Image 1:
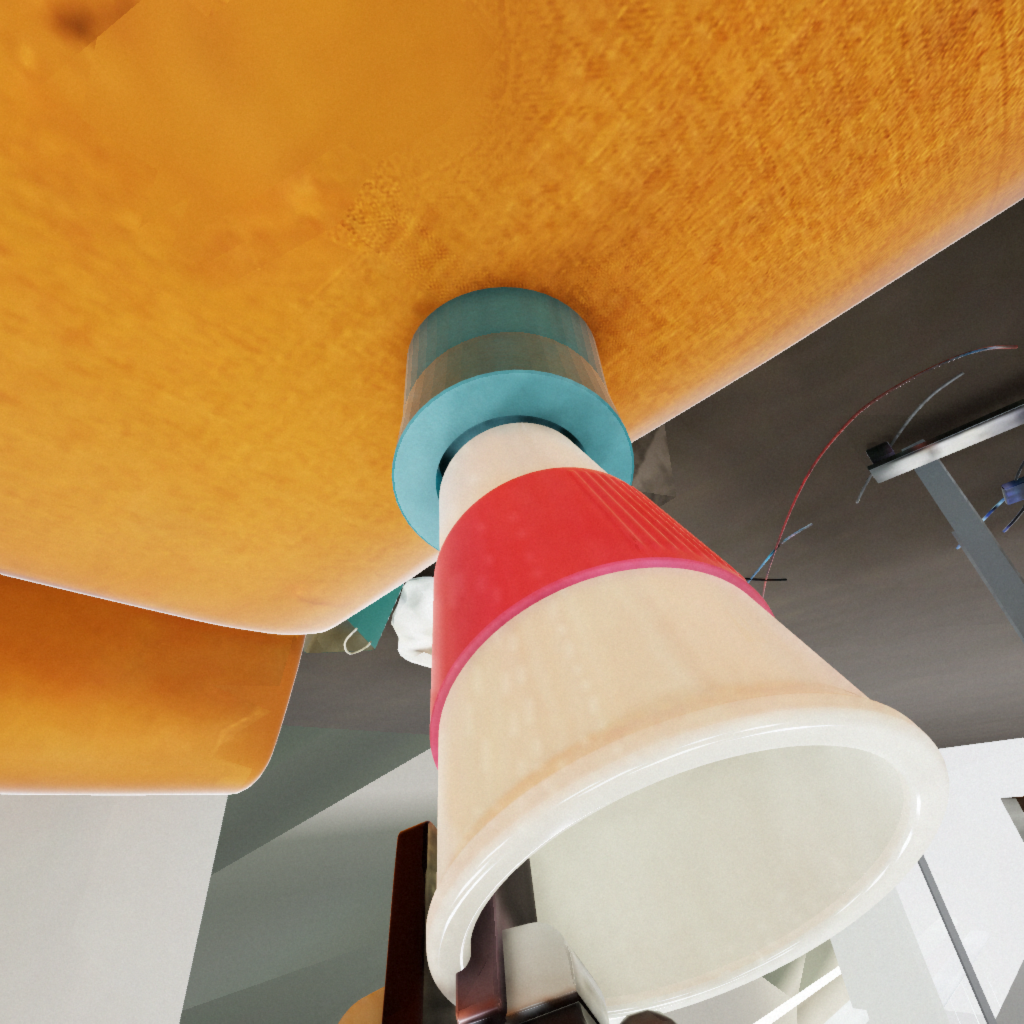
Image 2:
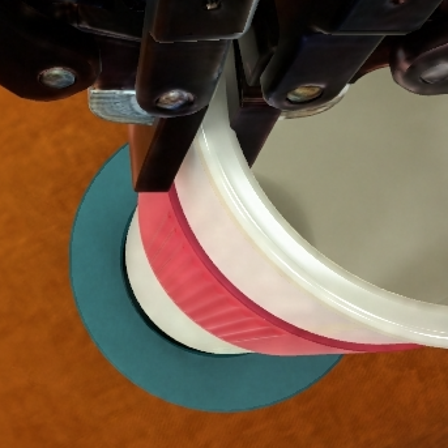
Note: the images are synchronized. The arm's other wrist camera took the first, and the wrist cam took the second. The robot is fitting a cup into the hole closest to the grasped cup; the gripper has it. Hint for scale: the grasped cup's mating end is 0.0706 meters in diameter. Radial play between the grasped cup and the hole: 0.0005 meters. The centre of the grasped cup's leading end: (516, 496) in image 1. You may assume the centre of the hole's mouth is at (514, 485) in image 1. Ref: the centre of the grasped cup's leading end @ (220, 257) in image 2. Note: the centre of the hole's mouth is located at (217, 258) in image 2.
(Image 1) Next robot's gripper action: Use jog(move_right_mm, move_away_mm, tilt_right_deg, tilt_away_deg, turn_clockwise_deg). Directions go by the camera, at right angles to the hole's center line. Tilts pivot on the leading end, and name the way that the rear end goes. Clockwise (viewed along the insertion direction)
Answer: jog(-0.3, 0.1, -8, 10, 0)
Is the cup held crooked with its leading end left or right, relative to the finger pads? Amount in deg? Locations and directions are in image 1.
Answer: Left, 2°
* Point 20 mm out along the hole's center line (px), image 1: (517, 513)
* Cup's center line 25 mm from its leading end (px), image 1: (528, 523)
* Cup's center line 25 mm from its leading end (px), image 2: (238, 242)
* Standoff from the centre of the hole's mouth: 8.2 mm
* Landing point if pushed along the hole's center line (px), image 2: (218, 258)
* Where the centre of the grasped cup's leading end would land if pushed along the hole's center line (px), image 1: (515, 485)
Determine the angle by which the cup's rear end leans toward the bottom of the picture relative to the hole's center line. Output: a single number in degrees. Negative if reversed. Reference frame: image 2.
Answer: -8
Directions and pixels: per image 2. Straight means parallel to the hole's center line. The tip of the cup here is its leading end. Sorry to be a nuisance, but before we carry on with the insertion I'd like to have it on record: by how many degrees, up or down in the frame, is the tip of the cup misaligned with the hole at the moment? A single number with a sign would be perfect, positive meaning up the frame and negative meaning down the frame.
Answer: -8°
